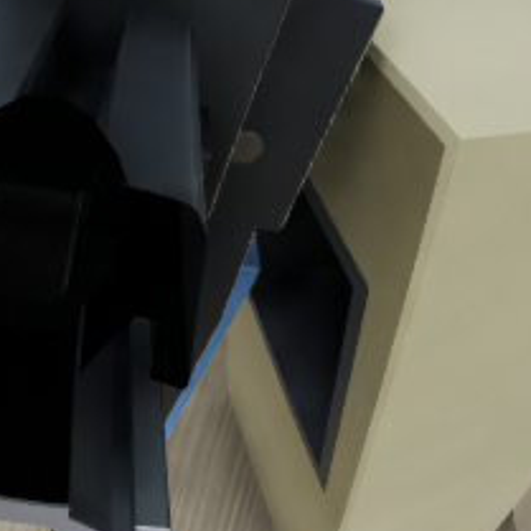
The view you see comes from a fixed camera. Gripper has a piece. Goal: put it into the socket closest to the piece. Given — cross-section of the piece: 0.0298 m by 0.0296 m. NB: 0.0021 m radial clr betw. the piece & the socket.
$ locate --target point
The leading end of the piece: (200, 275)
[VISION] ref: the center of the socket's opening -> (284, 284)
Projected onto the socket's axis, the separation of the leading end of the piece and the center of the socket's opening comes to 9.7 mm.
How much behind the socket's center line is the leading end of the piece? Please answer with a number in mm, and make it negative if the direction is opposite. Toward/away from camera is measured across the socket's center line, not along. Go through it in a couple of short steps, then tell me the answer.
Leading end at (200, 275), socket at (284, 284)
Gap along the axis ≈ 9.7 mm
Pushed straight in, it lands at (275, 262)
Its miss has a component of 4.5 px away from the viewer
Scale that way ≈ 1.93 px/mm
Offset = 4.5 / 1.93 = 2.3 mm
So: 2.3
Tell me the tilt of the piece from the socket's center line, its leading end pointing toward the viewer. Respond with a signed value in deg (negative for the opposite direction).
-10
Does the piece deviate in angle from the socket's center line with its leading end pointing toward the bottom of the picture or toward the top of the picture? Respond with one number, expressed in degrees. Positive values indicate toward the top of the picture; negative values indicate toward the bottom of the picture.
-23
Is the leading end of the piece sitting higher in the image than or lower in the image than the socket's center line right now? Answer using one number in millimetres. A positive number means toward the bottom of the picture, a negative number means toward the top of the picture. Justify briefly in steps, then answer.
Leading end at (200, 275), socket at (284, 284)
Gap along the axis ≈ 9.7 mm
Pushed straight in, it lands at (275, 262)
Its miss has a component of 22.9 px toward the top of the picture
Scale that way ≈ 8.07 px/mm
Offset = 22.9 / 8.07 = 2.8 mm
So: -2.8
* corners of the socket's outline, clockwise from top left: (253, 94), (353, 287), (319, 468), (246, 282)
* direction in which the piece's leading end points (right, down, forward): [0.85, 0.27, 0.45]
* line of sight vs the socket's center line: 76 degrees
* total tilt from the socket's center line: 25 degrees
